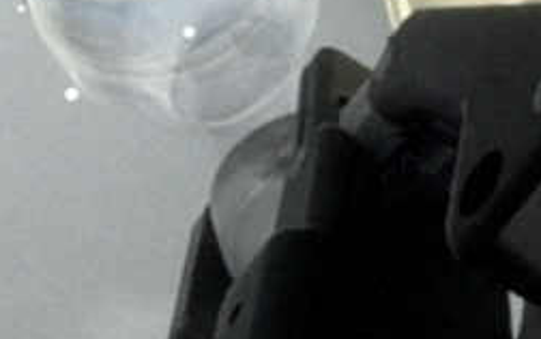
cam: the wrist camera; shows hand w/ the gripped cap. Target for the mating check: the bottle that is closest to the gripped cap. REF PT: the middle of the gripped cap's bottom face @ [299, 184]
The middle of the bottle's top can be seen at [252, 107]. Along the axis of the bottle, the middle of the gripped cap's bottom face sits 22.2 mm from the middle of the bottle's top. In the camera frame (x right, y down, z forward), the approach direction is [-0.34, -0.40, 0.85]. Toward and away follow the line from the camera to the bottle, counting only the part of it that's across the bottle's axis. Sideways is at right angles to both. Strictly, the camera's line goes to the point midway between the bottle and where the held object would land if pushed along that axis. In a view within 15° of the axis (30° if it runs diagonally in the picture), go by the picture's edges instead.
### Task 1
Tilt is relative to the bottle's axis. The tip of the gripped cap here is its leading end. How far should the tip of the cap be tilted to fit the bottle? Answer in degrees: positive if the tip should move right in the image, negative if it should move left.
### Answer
-6°
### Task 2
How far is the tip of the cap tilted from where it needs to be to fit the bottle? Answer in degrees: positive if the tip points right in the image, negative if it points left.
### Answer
+6°
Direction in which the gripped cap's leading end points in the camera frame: [-0.23, -0.41, 0.88]
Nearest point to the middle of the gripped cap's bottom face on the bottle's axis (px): [298, 185]
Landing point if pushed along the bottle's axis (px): [253, 106]
